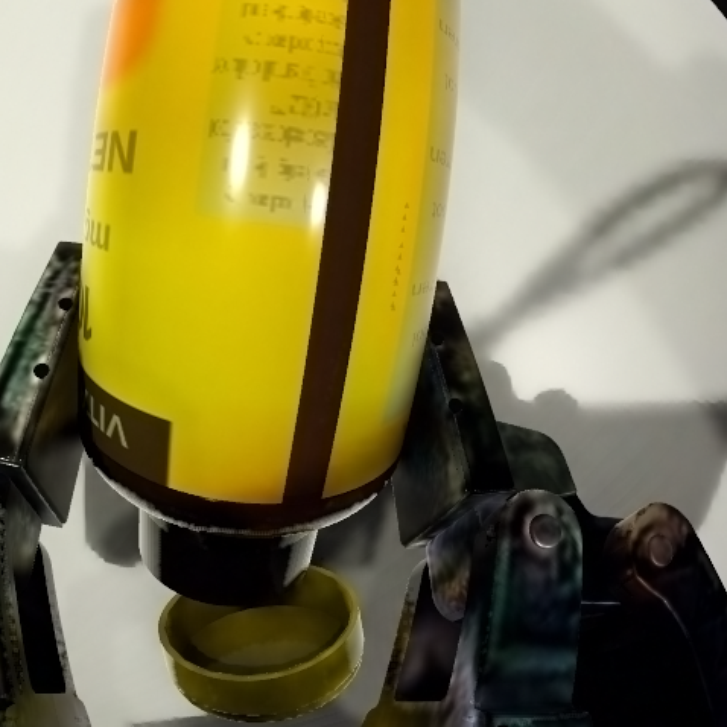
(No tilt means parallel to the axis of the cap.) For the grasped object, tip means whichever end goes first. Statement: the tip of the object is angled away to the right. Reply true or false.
false
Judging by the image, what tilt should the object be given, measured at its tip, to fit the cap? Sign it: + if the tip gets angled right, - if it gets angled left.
13°
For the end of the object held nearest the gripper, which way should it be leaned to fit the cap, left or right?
left
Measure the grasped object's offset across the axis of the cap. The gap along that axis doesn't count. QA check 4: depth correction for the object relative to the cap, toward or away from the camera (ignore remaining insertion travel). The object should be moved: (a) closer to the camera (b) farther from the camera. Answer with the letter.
b
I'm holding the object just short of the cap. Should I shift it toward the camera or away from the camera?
I should shift it away from the camera.
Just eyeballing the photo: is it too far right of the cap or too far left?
It's too far left.
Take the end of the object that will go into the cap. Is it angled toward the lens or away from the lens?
Away from the lens
